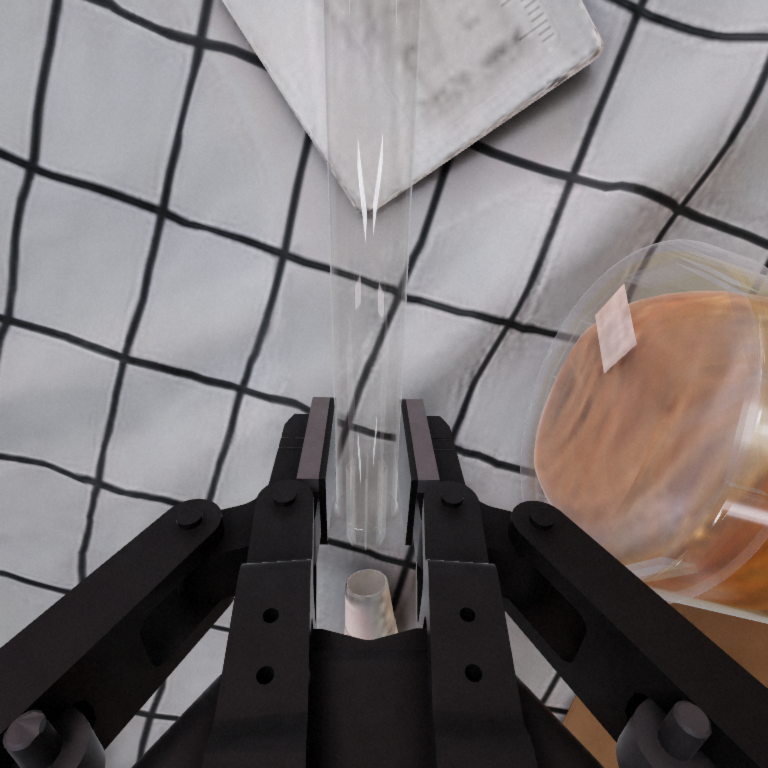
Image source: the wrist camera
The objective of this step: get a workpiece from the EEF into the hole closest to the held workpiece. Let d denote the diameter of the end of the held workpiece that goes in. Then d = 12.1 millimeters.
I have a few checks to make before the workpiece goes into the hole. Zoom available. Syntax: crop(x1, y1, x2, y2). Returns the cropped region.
crop(270, 390, 500, 620)
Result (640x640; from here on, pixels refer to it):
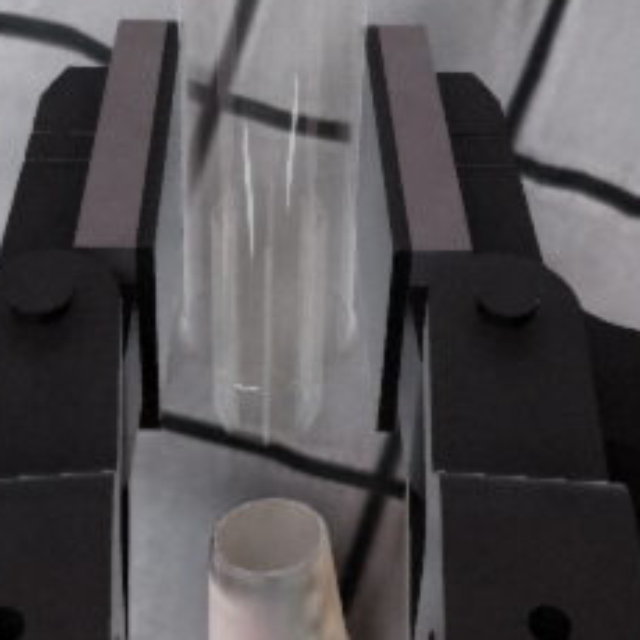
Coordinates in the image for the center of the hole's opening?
(268, 535)
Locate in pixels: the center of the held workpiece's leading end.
(267, 405)
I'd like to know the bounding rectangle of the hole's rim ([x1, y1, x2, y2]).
[215, 500, 321, 572]
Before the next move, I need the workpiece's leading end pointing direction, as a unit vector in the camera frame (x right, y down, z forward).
[-0.03, 0.88, 0.48]
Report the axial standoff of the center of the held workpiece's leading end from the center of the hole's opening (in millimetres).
18.4
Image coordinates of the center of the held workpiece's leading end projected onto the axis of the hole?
(256, 407)
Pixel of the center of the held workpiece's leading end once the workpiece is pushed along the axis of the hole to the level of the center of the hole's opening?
(278, 533)
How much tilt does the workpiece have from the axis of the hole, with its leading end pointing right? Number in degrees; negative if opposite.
-4
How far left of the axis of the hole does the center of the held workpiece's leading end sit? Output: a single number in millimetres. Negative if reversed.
-1.3
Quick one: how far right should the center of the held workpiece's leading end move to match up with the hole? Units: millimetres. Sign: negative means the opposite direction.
-1.3
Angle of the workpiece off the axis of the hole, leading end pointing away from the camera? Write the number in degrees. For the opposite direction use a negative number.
13
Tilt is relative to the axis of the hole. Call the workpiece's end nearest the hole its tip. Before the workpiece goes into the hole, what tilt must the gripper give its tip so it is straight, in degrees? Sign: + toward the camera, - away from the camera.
+13°
